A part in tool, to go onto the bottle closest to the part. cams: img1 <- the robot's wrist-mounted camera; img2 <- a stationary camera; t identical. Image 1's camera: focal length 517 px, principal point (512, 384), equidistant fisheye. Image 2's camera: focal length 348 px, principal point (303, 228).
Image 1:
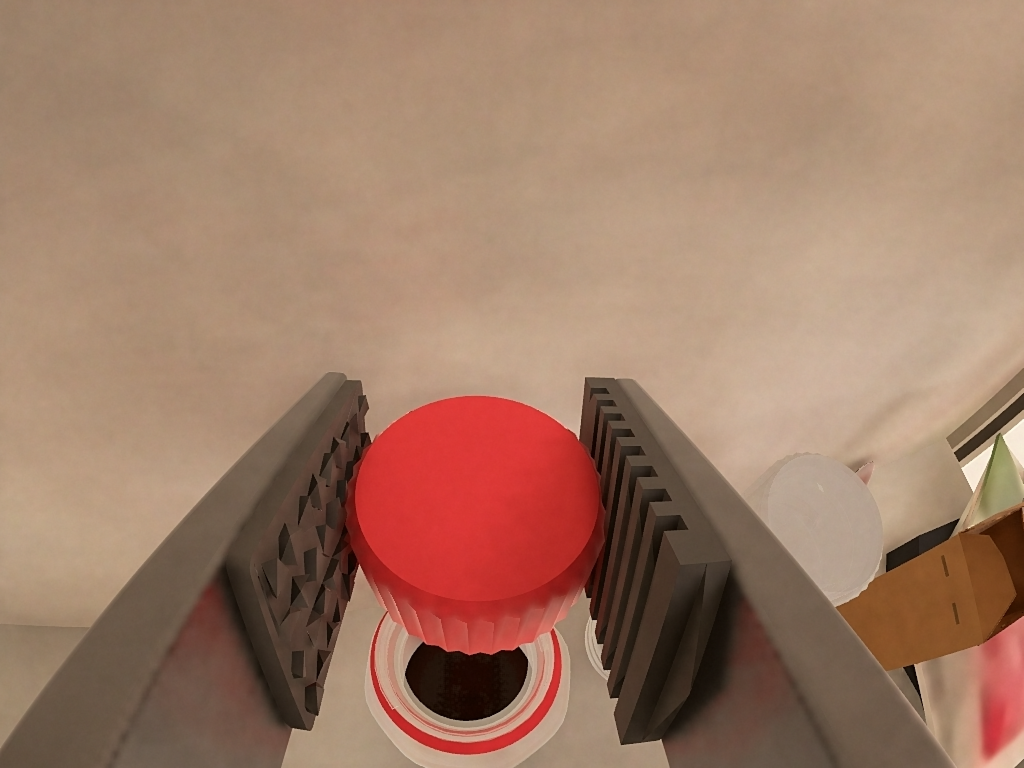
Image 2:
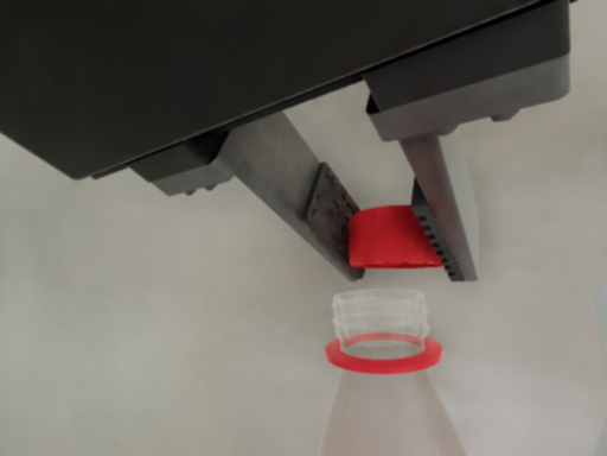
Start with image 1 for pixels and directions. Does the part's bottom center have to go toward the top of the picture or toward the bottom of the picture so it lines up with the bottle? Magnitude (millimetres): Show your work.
Bottom at (477, 550), bottle at (464, 655)
Gap along the axis ≈ 6.9 mm
Pushed straight on, it lands at (476, 563)
Its miss has a component of 92.5 px toward the top of the picture
Scale that way ≈ 6.66 px/mm
Offset = 92.5 / 6.66 = 13.9 mm
Final answer: 13.9 mm down
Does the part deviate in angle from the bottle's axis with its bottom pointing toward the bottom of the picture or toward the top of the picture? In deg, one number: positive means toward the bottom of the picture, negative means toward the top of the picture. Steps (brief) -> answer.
Bottom at (477, 550)
10 mm back along its center line: (476, 514)
If it were straight, that would be at (478, 526)
The difference has a component of 12.5 px toward the top of the picture
At about 7.82 px/mm, that's 12.5 / 7.82 = 1.6 mm
Its rear end leans asin(1.6 / 10) = 9° that way, so its bottom points toward the bottom of the picture
Final answer: 9
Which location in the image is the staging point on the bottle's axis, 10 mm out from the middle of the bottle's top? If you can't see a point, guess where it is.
(463, 648)
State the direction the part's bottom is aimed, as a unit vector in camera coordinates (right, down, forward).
[-0.06, 0.70, 0.71]
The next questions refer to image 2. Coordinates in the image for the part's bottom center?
(398, 265)
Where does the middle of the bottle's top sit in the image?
(377, 295)
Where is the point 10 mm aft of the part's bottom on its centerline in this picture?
(397, 234)
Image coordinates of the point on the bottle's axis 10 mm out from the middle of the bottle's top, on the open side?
(374, 259)
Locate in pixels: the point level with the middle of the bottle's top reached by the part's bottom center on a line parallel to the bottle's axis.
(400, 287)
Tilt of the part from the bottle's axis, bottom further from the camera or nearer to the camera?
nearer
